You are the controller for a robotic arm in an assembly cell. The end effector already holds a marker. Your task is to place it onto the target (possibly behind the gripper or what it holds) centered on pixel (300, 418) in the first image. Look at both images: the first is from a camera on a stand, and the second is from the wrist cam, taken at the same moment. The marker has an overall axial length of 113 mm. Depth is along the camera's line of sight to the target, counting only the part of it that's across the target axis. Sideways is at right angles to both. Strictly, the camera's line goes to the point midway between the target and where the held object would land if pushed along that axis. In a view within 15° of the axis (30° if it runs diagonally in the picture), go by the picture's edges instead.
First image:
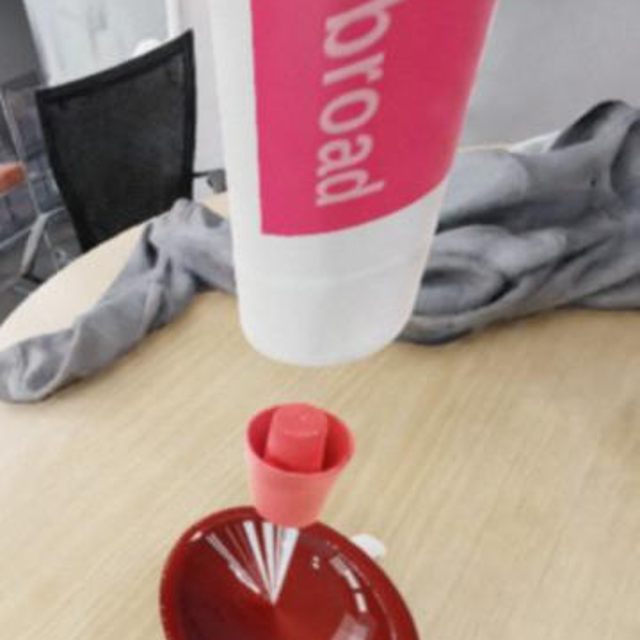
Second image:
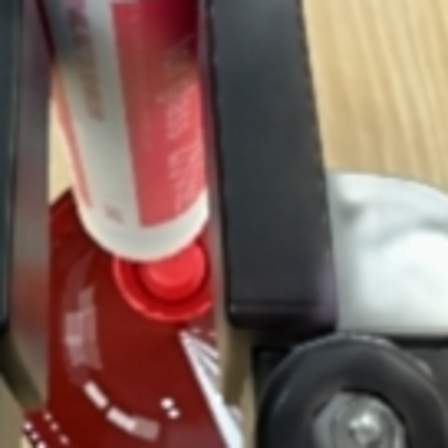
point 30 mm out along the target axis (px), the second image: (170, 238)
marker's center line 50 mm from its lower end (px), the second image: (128, 58)
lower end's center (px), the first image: (317, 316)
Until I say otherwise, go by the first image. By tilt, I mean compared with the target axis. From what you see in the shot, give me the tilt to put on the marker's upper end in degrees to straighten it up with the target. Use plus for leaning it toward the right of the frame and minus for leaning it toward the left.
4°
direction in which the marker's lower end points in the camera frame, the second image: [0.05, 0.44, 0.90]
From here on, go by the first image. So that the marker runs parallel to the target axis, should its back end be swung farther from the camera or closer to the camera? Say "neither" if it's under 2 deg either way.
farther
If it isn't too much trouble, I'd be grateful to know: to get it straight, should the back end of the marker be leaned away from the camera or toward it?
Away
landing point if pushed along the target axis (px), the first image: (294, 446)
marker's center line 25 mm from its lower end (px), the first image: (333, 90)
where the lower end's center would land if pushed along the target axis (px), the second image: (148, 219)
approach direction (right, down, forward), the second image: [0.05, 0.31, 0.95]
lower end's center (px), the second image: (144, 196)
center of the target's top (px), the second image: (170, 258)
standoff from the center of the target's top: 27 mm
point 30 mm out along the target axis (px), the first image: (326, 269)
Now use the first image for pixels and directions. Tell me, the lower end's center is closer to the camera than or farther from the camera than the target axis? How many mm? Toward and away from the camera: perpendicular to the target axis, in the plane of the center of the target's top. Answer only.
closer, 7 mm
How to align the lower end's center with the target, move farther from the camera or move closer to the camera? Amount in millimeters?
farther, 7 mm
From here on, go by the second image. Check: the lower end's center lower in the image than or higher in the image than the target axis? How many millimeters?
higher, 6 mm
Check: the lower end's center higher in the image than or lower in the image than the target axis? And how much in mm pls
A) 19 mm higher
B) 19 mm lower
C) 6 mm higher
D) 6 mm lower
C
